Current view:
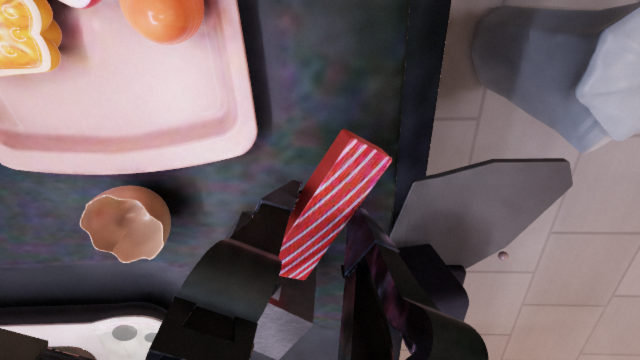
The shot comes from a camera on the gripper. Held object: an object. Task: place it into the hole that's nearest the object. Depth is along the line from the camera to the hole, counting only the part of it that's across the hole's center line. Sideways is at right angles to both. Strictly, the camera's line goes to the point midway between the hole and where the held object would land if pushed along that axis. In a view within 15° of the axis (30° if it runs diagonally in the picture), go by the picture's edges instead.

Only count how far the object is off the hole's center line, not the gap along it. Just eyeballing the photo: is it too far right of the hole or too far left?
It's too far right.
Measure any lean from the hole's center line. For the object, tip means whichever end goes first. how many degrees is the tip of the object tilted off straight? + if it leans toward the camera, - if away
+8°
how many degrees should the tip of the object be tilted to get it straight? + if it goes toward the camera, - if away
-8°
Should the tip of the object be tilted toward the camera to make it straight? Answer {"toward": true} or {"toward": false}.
{"toward": false}
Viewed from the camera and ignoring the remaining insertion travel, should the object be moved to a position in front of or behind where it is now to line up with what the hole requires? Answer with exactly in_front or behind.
in_front
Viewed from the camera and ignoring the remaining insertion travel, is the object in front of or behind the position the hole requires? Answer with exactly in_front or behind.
behind
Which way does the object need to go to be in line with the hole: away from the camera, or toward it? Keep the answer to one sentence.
It needs to go toward the camera.
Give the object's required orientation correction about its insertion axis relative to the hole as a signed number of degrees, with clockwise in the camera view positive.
22°
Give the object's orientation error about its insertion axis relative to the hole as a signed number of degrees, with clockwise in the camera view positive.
-22°
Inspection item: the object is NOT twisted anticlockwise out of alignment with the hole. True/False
False
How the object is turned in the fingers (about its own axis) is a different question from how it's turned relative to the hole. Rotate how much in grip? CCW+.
-19°
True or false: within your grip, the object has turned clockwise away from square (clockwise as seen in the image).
False
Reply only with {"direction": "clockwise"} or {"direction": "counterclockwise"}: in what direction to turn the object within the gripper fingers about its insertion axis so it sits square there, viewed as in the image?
{"direction": "clockwise"}
